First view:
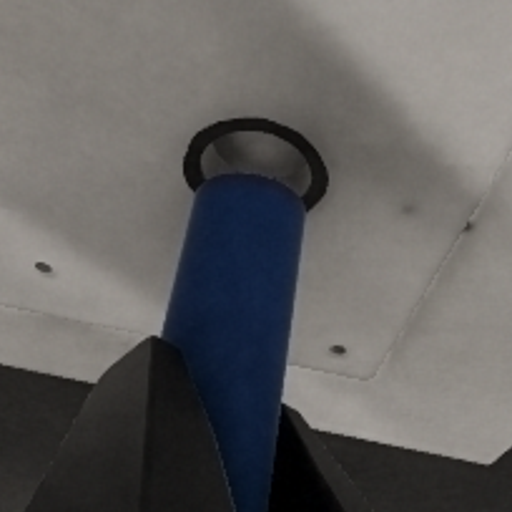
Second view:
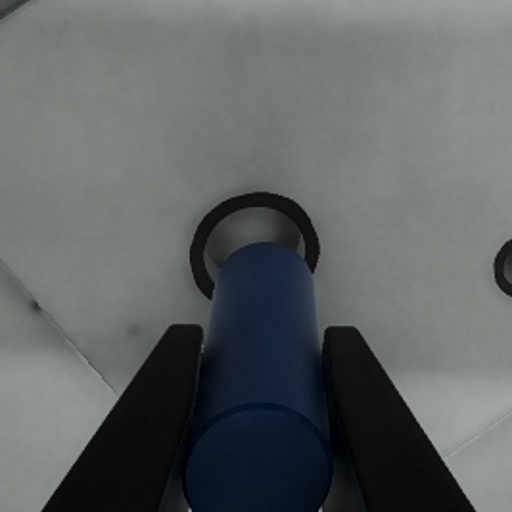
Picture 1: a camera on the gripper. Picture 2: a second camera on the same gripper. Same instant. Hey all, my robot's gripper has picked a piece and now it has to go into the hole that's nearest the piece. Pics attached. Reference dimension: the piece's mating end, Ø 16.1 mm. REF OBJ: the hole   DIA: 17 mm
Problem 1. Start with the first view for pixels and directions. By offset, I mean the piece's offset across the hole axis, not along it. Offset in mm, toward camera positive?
2.3 mm

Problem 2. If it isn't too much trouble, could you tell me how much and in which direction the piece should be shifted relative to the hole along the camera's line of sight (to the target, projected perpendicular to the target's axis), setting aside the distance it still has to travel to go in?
2.3 mm away from the camera

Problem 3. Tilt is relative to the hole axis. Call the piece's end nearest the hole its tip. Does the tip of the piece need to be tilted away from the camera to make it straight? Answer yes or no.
yes

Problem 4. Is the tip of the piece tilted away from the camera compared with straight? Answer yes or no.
no

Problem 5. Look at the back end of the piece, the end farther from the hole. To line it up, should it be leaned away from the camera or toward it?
Toward it
